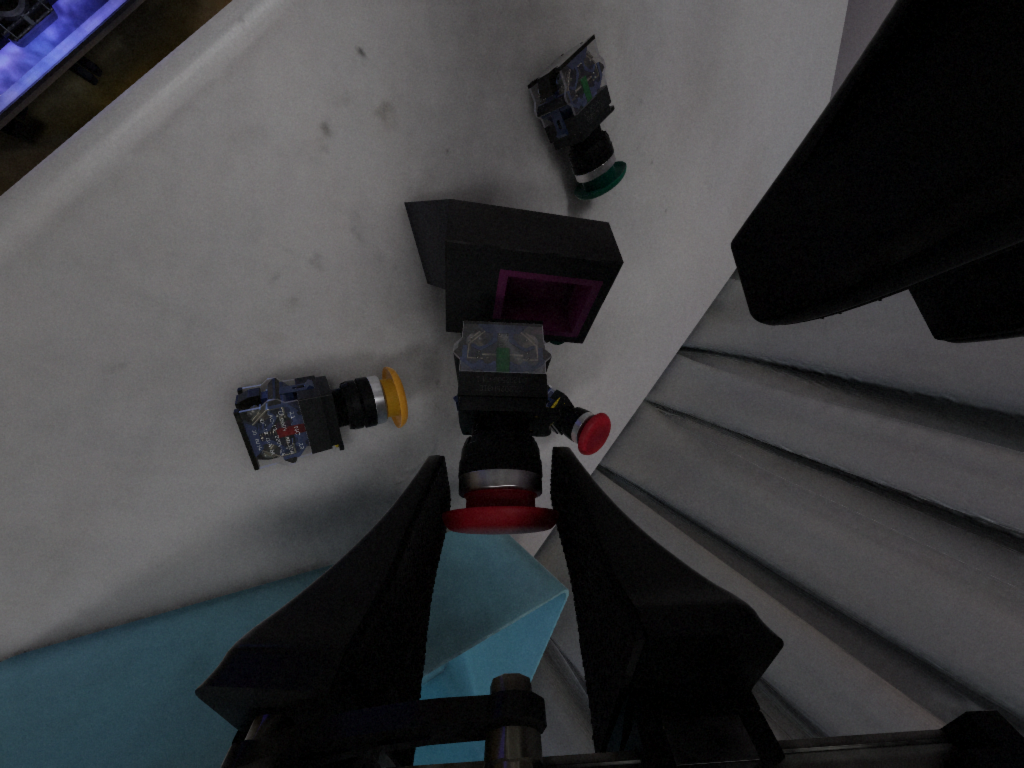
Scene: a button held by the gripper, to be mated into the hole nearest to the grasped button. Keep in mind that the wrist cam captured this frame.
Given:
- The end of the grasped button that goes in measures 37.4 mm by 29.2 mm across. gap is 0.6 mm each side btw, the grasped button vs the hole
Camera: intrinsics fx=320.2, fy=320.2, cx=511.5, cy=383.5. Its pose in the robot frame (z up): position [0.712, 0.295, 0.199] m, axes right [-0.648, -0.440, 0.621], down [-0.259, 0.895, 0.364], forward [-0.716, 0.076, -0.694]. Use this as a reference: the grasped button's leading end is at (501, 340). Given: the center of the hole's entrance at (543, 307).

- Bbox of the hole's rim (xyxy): [499, 276, 592, 332]
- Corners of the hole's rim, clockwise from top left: (508, 276), (592, 286), (571, 332), (499, 326)
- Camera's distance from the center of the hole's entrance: 15.9 cm
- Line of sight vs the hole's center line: 43°
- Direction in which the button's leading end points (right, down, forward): [-0.01, -0.88, 0.47]
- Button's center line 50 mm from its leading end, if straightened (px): (503, 446)
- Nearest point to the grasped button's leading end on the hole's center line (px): (547, 340)
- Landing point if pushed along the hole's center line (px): (501, 307)

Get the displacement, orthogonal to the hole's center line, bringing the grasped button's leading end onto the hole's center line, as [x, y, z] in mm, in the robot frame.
[-13.7, -8.9, 11.8]

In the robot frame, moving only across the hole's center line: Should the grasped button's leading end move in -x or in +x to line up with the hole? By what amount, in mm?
-x, 13.7 mm

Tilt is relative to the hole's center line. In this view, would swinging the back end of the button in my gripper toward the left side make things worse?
Yes

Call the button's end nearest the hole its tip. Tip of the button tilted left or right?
Right

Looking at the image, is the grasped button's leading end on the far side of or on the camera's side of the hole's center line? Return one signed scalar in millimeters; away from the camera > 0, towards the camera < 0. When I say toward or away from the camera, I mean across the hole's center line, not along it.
-2.3

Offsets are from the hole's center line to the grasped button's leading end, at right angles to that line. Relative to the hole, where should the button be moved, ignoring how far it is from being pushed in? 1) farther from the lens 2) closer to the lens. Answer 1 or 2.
1

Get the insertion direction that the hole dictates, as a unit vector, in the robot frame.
[-0.17, -0.68, -0.71]

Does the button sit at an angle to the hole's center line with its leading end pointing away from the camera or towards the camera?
Towards

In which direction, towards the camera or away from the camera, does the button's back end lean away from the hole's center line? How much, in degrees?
Away, 6°

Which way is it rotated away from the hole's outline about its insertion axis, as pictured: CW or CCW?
CCW

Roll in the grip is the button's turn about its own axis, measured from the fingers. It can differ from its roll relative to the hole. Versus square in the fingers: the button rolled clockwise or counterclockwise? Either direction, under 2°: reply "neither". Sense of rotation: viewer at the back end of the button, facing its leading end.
Clockwise

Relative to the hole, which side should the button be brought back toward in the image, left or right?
Right

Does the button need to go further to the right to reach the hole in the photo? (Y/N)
Y
